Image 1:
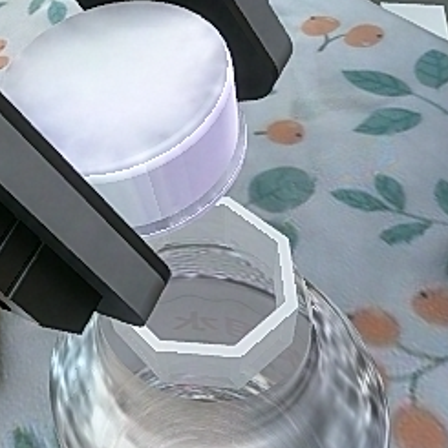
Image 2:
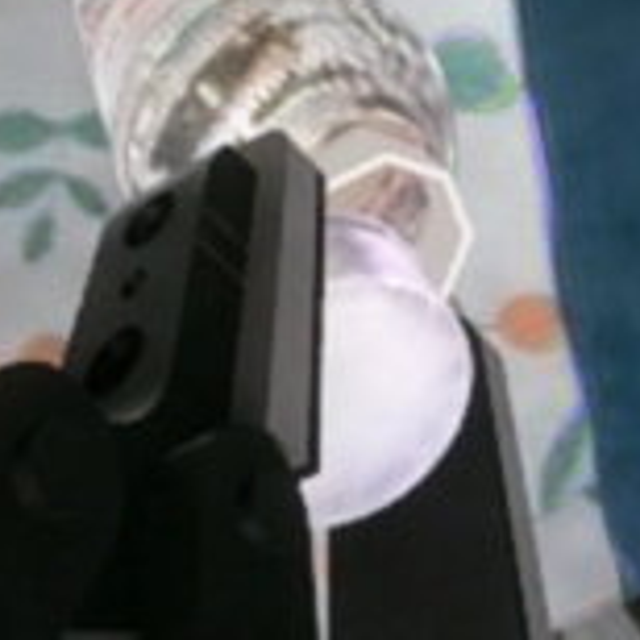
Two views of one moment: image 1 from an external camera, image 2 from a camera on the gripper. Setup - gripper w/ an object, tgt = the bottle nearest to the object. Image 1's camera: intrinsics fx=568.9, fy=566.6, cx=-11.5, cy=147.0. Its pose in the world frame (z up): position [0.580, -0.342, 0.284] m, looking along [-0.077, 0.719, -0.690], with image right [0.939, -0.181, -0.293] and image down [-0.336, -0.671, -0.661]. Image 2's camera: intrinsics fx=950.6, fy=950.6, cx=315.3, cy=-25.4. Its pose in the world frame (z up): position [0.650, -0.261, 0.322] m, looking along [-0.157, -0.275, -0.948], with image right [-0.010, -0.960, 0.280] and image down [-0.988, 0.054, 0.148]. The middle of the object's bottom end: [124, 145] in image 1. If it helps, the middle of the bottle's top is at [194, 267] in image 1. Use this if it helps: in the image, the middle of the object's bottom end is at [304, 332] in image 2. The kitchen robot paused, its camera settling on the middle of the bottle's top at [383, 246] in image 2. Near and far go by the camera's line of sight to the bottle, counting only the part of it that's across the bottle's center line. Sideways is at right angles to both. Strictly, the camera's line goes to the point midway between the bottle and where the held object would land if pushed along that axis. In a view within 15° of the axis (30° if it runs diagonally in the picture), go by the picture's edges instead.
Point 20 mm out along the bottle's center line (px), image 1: [186, 176]
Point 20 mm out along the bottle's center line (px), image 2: [446, 321]
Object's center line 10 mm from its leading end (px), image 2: [332, 388]
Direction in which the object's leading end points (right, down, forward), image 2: [-0.31, -0.26, 0.92]
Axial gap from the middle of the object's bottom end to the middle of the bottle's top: 0.0123 m
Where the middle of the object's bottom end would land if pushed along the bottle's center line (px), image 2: [278, 283]
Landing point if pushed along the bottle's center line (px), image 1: [134, 197]
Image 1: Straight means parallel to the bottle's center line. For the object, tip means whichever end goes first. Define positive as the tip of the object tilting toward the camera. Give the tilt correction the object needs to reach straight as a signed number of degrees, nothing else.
3
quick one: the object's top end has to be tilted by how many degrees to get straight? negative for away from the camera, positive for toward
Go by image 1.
-3°
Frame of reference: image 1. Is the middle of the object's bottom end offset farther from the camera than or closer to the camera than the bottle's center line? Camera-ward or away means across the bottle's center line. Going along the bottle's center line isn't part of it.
Farther
